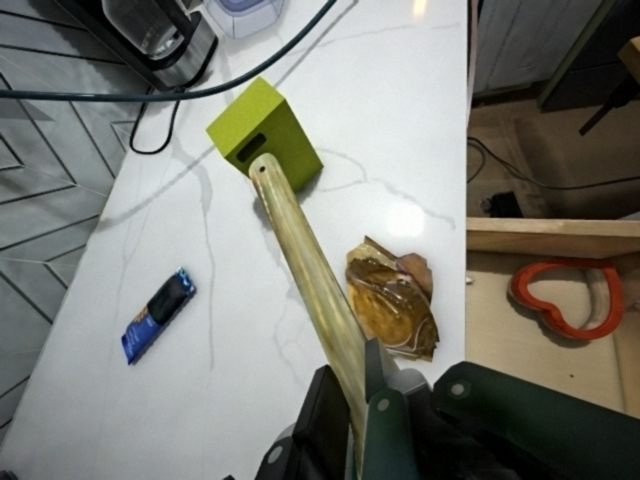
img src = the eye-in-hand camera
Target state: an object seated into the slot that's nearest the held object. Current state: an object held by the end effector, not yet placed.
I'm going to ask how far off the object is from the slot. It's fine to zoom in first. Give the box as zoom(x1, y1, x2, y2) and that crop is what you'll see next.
zoom(220, 120, 350, 250)
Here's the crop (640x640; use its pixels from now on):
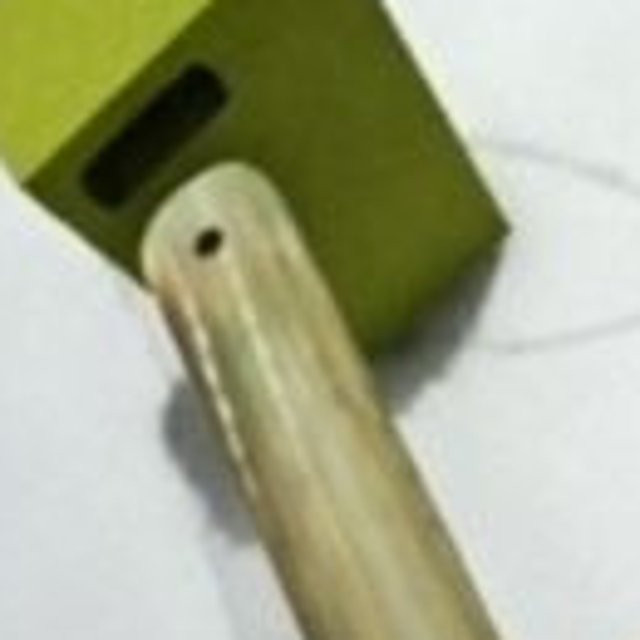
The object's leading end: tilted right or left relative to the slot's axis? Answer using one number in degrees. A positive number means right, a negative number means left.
8.3
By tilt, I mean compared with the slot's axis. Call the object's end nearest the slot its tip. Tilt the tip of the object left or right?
Left
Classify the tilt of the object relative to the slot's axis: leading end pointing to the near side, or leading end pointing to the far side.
Far side
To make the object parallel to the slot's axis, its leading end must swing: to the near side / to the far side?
Near side
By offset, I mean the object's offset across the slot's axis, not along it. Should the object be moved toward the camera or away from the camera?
toward the camera
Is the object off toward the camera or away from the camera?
away from the camera
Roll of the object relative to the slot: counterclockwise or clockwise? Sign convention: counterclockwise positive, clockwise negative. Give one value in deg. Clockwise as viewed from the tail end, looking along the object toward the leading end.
0.8
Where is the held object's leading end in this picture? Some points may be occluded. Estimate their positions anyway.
(191, 194)
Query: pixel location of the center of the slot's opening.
(153, 137)
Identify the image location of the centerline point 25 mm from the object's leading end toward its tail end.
(232, 280)
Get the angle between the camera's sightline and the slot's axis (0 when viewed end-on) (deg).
35.6
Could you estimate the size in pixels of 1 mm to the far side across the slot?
5.1
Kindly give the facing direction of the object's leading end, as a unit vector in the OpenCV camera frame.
[-0.42, -0.78, 0.47]
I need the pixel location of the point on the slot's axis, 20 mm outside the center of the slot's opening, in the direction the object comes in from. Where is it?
(200, 197)
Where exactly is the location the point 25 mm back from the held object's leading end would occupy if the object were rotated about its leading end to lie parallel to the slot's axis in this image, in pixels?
(253, 273)
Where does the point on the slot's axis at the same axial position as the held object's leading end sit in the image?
(181, 173)
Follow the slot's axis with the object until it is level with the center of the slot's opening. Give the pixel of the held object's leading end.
(163, 158)
